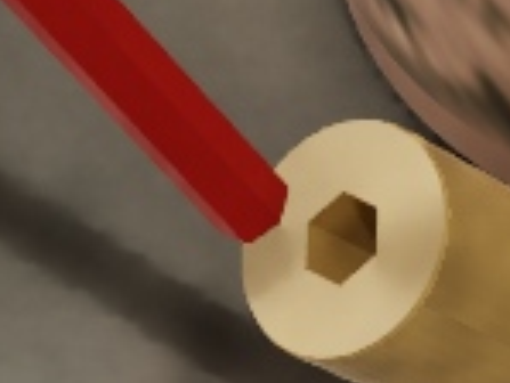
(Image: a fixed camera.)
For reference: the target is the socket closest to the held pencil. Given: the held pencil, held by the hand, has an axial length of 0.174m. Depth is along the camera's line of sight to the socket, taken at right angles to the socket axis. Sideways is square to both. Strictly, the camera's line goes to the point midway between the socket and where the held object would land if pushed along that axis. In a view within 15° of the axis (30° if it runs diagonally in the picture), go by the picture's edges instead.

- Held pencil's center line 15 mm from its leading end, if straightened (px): (152, 162)
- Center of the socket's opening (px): (341, 238)
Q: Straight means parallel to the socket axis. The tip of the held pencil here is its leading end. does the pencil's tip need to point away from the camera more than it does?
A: yes
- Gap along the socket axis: 10 mm
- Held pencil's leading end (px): (258, 214)
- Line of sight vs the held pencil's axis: 54 deg
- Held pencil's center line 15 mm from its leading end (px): (160, 107)
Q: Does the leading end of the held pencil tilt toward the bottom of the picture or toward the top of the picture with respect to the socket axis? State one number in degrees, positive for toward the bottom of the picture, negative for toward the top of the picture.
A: 17
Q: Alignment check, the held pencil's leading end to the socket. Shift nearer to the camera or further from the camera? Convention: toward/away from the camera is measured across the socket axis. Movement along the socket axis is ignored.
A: Nearer
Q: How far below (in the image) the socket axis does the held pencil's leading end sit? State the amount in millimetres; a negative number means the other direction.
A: 1
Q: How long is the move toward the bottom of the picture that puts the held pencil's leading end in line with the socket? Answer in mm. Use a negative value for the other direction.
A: -1
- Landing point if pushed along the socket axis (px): (325, 247)
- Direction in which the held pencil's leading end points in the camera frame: [0.49, 0.53, 0.70]
